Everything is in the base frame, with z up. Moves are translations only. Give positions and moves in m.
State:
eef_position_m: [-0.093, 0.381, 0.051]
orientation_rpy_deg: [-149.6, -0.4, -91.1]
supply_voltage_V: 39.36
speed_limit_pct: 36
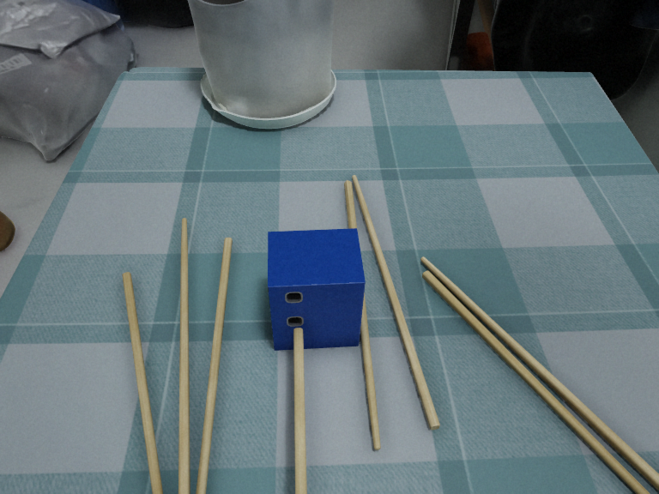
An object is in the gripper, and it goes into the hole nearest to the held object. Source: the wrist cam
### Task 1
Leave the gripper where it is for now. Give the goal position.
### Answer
[-0.093, 0.381, 0.051]
